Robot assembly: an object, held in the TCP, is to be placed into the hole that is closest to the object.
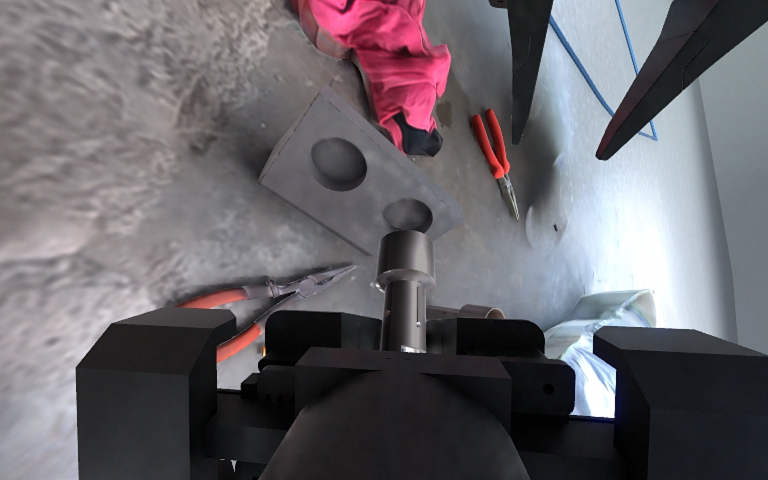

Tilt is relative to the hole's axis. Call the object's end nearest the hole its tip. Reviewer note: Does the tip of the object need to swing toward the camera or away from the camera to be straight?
The tip needs to swing 8° away from the camera.
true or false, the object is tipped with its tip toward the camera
true
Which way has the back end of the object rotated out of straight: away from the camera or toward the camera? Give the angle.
Away from the camera, 8°
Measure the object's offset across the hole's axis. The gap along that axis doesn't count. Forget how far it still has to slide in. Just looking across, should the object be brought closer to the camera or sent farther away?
closer
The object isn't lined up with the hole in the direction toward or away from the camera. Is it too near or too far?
Too far
